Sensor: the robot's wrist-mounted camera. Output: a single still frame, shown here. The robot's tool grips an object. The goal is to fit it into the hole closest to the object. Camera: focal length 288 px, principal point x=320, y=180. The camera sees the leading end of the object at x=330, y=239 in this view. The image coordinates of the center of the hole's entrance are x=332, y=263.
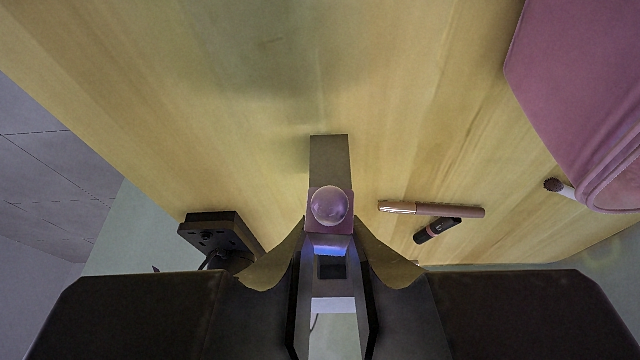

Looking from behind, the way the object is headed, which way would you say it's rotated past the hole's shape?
Clockwise.
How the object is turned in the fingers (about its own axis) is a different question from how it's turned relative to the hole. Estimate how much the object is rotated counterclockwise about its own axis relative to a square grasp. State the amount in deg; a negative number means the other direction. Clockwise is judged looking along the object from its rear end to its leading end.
-6
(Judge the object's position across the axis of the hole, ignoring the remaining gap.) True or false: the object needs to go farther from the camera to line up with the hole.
False
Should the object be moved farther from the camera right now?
No
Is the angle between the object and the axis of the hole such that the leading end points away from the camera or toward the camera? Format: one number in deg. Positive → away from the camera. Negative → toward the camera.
12
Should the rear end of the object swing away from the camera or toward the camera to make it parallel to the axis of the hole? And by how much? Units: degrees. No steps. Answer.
12° away
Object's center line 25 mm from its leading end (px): x=330, y=231
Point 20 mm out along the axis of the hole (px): x=332, y=252
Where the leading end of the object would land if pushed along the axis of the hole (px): x=330, y=246
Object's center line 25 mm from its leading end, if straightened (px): x=329, y=222
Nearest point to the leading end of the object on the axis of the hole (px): x=332, y=257
